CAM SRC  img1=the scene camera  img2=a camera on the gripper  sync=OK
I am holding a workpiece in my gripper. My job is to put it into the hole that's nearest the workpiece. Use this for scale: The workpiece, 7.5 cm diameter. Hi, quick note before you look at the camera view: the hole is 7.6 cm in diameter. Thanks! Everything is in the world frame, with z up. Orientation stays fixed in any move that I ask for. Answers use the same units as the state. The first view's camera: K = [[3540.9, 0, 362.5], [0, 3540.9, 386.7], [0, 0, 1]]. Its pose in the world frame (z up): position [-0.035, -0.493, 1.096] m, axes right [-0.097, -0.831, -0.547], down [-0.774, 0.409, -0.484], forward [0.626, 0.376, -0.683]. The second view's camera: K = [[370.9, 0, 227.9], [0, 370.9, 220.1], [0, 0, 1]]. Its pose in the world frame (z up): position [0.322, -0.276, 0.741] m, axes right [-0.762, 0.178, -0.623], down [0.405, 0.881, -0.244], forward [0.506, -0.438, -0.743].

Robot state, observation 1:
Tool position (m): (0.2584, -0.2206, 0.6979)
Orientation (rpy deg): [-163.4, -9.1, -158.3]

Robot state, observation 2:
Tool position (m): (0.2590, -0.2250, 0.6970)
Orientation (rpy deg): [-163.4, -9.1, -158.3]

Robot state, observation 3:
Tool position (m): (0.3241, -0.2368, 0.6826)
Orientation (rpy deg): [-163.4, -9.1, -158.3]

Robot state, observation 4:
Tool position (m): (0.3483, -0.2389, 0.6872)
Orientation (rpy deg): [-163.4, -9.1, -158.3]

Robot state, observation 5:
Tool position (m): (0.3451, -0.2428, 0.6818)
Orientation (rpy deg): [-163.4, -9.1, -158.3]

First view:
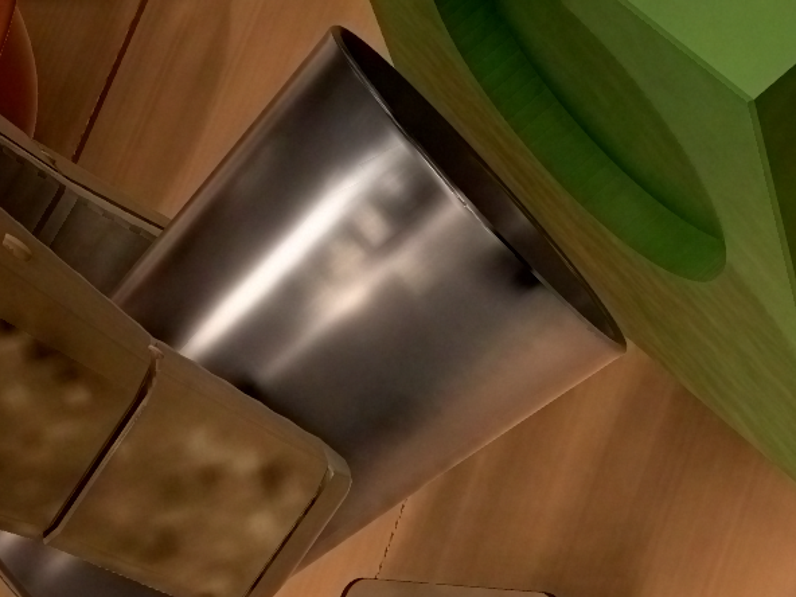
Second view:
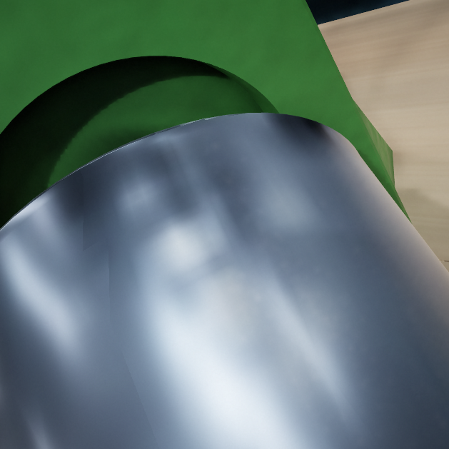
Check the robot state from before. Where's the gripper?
(0.3451, -0.2428, 0.6818)
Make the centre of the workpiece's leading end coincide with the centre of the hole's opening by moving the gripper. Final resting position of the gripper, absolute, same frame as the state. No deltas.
(0.3557, -0.2598, 0.6776)
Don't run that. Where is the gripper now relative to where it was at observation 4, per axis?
(-0.0032, -0.0039, -0.0054)
